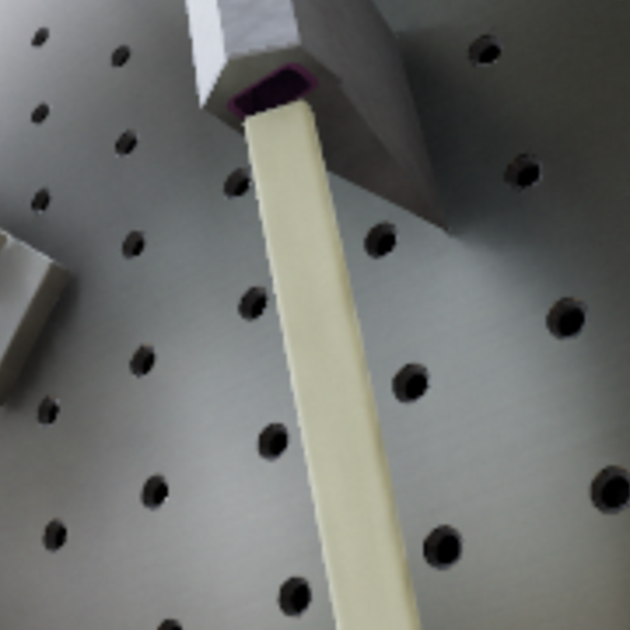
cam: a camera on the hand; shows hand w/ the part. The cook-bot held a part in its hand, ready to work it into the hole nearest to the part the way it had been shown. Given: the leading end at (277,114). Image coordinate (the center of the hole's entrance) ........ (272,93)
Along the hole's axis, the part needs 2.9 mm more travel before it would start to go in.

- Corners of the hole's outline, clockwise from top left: (229,102), (289,65), (314,85), (255,121)
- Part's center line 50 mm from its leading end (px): (357,511)
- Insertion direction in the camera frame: [-0.15, -0.92, 0.35]
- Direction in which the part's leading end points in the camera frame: [-0.17, -0.95, 0.27]
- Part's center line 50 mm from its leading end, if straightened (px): (347,500)
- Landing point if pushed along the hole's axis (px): (274,96)

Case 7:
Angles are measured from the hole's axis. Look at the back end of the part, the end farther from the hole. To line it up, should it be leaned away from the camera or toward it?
Toward it

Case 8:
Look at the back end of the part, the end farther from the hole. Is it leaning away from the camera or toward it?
Away

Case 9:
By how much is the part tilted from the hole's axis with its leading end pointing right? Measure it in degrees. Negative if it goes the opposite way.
-1

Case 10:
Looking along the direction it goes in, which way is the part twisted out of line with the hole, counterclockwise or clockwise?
It's twisted 18° clockwise out of line.

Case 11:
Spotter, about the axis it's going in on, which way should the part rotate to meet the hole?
Counterclockwise
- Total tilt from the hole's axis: 5°
